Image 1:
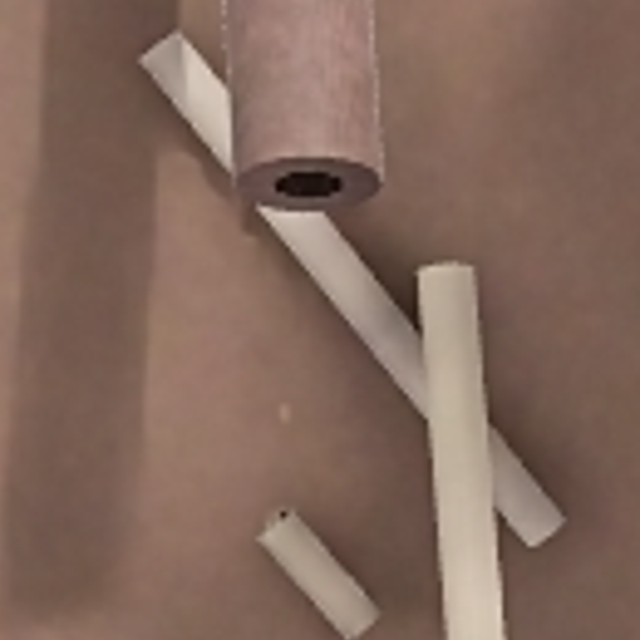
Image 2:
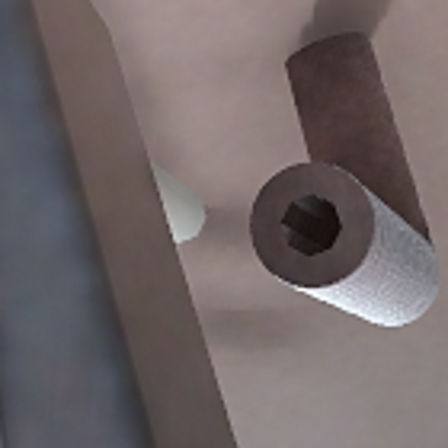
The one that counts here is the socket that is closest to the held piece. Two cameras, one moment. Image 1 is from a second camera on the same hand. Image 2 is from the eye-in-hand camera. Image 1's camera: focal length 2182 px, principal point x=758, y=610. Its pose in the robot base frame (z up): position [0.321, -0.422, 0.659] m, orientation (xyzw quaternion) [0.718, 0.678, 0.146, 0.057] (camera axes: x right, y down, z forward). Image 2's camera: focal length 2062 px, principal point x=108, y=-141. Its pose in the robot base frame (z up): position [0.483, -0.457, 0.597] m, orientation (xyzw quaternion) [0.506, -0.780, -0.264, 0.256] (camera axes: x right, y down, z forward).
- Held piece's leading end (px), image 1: x=445, y=271
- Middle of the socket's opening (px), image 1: x=308, y=185
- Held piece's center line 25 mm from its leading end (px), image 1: x=472, y=594
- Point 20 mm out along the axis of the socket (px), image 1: x=324, y=441
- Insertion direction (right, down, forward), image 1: [-0.10, -0.98, 0.19]
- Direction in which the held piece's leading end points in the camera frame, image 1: [-0.09, -0.99, 0.11]
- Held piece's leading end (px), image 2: x=180, y=215
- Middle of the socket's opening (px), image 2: x=311, y=224
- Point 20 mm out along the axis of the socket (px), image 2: x=269, y=198
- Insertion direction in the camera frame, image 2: [0.26, 0.27, 0.93]
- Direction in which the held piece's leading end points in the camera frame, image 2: [0.28, 0.33, 0.90]
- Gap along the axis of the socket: 6.2 mm
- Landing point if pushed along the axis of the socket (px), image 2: x=196, y=223
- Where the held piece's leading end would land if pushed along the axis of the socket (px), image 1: x=440, y=195
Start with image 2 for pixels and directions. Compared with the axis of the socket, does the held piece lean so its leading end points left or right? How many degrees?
Right, 2°
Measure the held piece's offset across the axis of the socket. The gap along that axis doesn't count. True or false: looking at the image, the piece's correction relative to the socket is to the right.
True
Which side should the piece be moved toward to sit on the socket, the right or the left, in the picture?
right
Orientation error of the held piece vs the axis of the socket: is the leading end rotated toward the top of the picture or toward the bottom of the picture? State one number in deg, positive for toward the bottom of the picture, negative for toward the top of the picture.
4
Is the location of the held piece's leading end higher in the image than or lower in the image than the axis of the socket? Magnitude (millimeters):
Higher, 0.4 mm
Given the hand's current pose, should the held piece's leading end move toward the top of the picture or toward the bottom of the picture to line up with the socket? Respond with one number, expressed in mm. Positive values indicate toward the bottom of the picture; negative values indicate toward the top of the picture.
0.4
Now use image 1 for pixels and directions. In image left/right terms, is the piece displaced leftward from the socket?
No
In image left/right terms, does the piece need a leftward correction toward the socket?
Yes
